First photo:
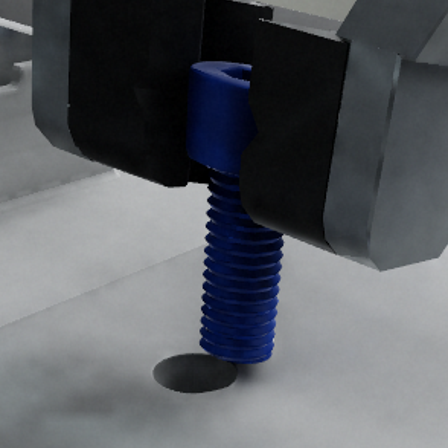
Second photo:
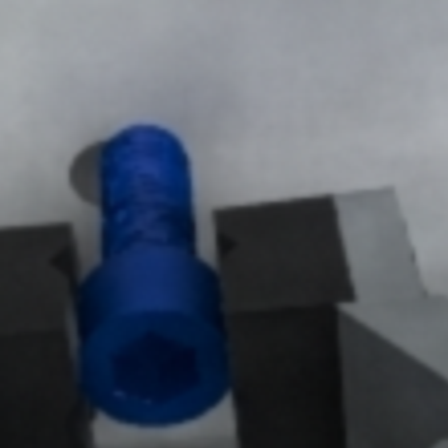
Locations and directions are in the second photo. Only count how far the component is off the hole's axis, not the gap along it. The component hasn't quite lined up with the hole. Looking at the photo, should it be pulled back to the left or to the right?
It should be pulled back to the left.

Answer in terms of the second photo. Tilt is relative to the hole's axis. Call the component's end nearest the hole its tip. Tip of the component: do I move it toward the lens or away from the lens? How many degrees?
Toward the lens, 7°

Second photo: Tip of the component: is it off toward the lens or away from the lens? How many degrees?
Away from the lens, 7°

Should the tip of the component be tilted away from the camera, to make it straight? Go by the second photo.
No

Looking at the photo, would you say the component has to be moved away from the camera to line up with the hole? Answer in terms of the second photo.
Yes

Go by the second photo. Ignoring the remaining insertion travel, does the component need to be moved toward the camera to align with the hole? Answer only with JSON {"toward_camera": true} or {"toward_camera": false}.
{"toward_camera": false}
